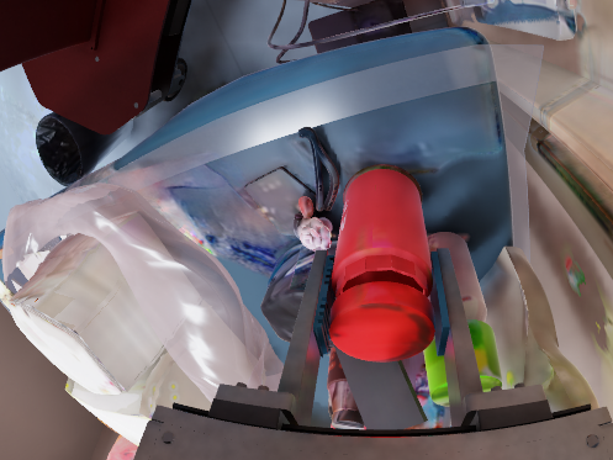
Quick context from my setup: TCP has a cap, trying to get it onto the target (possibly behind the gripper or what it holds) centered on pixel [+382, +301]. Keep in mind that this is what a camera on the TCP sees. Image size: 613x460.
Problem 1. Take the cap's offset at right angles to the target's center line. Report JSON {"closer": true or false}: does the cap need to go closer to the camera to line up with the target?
{"closer": true}
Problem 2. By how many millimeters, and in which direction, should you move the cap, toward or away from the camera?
9 mm toward the camera
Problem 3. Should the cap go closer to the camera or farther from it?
Closer
